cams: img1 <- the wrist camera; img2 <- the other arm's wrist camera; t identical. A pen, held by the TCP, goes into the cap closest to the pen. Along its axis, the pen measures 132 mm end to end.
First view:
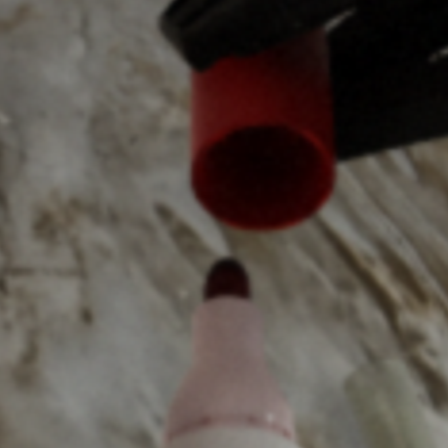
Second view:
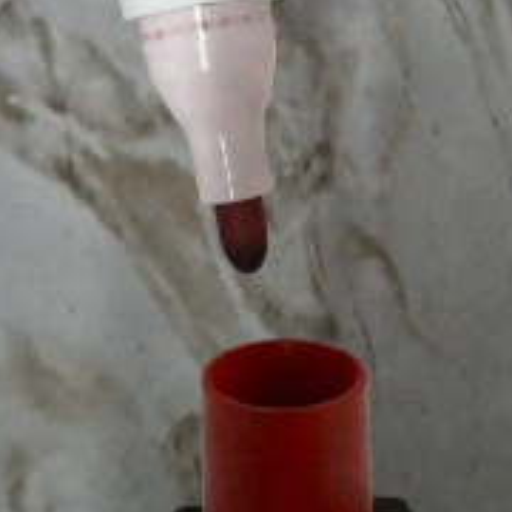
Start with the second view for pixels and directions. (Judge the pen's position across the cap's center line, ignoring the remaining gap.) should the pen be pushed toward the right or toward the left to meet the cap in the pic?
toward the right

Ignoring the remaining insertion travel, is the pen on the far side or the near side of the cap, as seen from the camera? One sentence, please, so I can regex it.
It is on the far side.

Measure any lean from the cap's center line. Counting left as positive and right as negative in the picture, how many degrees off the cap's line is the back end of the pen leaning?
9°

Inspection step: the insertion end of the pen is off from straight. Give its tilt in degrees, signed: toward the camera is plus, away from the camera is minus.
5°
